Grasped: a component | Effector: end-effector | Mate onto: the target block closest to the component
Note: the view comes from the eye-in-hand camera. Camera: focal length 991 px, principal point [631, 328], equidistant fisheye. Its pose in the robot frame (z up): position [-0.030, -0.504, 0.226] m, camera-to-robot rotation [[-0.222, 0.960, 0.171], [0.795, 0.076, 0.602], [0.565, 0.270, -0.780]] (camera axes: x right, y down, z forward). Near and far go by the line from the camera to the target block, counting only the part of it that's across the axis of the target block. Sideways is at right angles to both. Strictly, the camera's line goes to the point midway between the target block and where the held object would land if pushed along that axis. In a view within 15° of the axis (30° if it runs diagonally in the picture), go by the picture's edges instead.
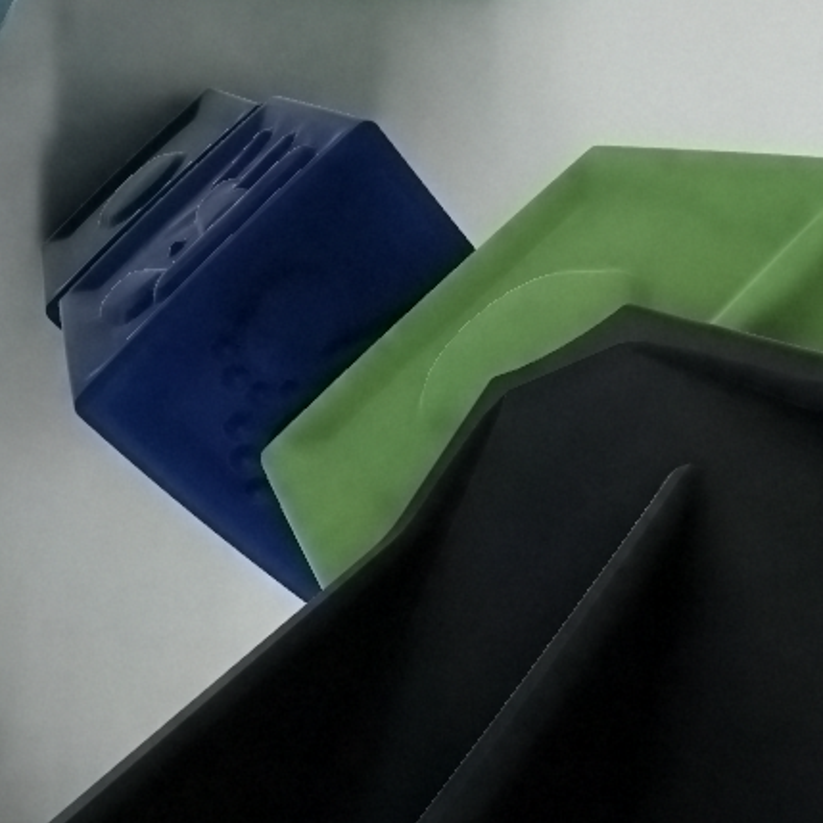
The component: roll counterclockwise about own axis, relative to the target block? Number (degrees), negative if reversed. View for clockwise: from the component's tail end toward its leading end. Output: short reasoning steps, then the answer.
Across its leading end, its midline runs from [406, 598] to [710, 298]
Matched to the target block, that would run from [409, 602] to [708, 295]
So it's rolled about 1° clockwise
Answer: -1
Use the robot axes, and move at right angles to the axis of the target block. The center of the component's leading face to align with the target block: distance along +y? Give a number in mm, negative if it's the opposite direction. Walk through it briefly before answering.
Move toward the bottom of the picture ≈ 12.8 mm, along [0.84, -0.55, 0.00]
Move to the far side ≈ -15.0 mm, along [0.55, 0.84, 0.00]
y: 12.8 × -0.55 + -15.0 × 0.84 = -19.6 mm
Answer: -19.6
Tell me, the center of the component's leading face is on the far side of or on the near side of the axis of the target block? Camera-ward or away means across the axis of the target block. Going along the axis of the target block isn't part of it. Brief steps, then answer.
Leading end at [562, 445], target block at [348, 395]
Gap along the axis ≈ 24.1 mm
Pushed straight on, it lands at [477, 384]
Its miss has a component of 92.6 px to the far side
Scale that way ≈ 6.18 px/mm
Offset = 92.6 / 6.18 = 15.0 mm
Answer: Far side
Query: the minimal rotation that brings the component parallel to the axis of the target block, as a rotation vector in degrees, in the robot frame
[-7, 4, 0]
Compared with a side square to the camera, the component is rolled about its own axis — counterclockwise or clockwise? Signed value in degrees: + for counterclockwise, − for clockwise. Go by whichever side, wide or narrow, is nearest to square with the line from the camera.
-13
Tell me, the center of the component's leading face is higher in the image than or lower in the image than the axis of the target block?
Higher
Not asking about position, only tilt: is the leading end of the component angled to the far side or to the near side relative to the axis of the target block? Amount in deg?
Far side, 8 deg
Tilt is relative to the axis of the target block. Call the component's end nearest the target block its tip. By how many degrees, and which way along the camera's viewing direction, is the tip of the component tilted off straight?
8° away from the camera
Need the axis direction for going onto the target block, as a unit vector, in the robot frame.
[0.00, 0.00, -1.00]
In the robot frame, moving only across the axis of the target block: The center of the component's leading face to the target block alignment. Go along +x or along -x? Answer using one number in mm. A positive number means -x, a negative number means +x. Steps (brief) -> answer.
Move toward the bottom of the picture ≈ 12.8 mm, along [0.84, -0.55, 0.00]
Move to the far side ≈ -15.0 mm, along [0.55, 0.84, 0.00]
x: 12.8 × 0.84 + -15.0 × 0.55 = 2.5 mm
Answer: -2.5
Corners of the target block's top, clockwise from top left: [68, 411], [373, 112], [583, 380], [339, 633]
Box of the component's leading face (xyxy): [253, 135, 802, 710]
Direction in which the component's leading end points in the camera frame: [-0.48, -0.18, 0.86]
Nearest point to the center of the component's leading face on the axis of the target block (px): [417, 463]
